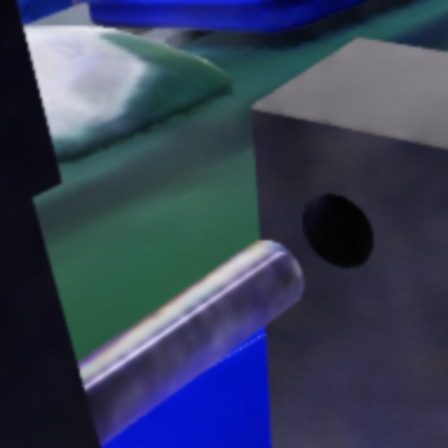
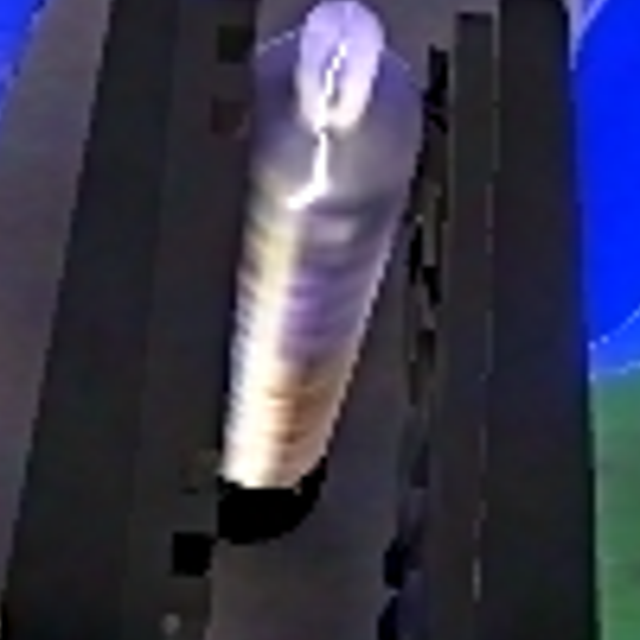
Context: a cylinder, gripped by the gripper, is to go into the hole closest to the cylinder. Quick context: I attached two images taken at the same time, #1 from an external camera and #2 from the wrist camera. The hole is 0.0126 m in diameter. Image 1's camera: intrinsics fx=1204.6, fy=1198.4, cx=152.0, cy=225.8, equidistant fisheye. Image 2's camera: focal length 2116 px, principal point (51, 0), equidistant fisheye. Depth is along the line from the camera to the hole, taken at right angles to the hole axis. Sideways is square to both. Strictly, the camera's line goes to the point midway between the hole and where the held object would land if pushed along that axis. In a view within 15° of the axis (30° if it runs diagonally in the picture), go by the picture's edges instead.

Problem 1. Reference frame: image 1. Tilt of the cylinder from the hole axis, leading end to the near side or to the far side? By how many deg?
6 degrees to the near side

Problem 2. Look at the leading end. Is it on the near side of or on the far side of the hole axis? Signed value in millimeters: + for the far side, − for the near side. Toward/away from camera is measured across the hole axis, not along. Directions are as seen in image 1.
1.6

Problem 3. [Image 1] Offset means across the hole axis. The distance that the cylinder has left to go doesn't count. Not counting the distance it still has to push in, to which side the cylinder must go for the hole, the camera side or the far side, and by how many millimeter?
To the camera side, 1.6 mm.

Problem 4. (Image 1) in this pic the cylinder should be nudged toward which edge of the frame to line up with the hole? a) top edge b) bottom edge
b

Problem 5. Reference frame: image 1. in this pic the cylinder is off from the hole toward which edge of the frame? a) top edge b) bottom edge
a
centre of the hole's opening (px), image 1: (337, 231)
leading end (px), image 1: (277, 271)
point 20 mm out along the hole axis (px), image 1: (267, 291)
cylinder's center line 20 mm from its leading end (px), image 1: (184, 337)
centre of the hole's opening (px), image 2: (247, 469)
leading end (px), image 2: (261, 423)
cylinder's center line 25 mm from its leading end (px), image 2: (285, 310)
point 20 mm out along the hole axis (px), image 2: (229, 396)
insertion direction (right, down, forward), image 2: [0.15, 0.48, 0.86]
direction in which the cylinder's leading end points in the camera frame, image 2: [0.03, 0.48, 0.87]
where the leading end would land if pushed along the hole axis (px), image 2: (272, 473)
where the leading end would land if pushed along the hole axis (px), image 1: (326, 229)
